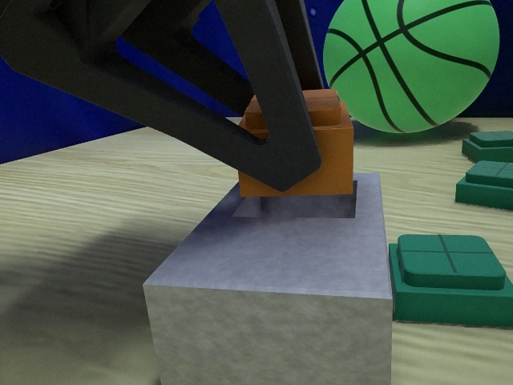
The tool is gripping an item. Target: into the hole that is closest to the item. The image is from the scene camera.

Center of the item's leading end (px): [297, 174]
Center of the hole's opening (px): [299, 196]
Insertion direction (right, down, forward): [0.08, 0.95, 0.31]
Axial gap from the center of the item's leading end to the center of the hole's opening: 7.4 mm

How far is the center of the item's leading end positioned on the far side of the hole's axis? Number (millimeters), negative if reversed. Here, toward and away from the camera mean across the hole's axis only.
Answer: 0.5

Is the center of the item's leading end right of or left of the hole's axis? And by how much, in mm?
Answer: Left, 0.4 mm

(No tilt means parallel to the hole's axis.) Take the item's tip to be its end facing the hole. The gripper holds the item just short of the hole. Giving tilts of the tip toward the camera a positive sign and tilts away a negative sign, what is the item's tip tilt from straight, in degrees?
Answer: -6.3°

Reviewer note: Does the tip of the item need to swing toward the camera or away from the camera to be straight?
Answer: The tip needs to swing 6.3° toward the camera.

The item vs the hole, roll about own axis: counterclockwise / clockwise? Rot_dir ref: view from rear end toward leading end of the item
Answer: Counterclockwise

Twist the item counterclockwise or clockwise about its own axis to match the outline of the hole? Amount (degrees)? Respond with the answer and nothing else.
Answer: Clockwise, 6.7°
